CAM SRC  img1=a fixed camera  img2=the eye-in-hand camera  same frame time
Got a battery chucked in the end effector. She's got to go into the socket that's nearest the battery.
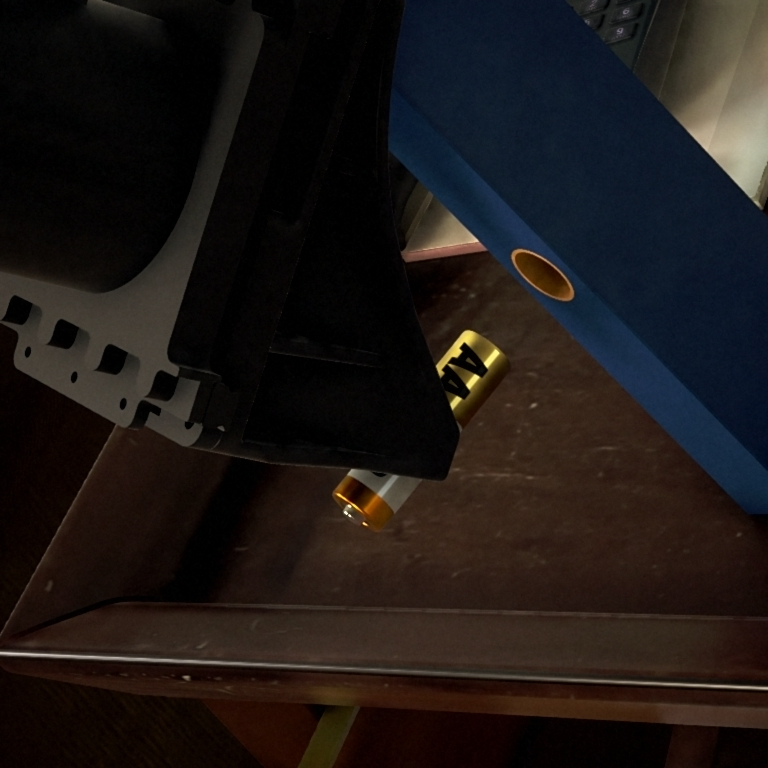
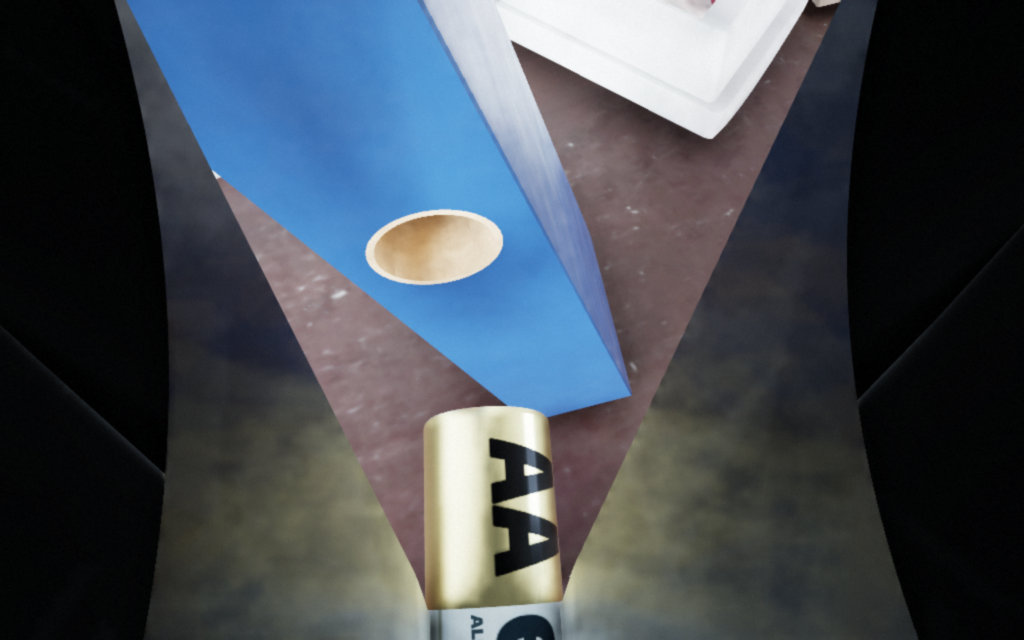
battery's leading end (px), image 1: (488, 348)
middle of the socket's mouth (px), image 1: (542, 275)
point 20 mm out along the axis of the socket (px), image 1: (493, 339)
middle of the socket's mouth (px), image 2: (435, 250)
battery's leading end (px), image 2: (486, 420)
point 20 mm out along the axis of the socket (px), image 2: (456, 398)
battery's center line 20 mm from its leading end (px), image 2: (495, 618)
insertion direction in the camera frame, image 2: [-0.17, -0.89, 0.42]
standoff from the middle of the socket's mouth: 2.37 cm
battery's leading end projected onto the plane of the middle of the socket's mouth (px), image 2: (457, 240)
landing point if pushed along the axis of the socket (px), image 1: (547, 272)
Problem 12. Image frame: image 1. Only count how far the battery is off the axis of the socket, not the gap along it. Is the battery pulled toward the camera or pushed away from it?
pulled
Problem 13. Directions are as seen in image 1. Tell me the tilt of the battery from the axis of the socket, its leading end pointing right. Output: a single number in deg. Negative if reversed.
1.3
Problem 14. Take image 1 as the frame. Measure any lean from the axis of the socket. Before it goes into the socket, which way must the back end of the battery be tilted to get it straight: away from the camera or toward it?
The back end must be tilted 7.0° toward the camera.
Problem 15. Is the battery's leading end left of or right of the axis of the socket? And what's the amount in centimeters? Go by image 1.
right, 0.06 cm
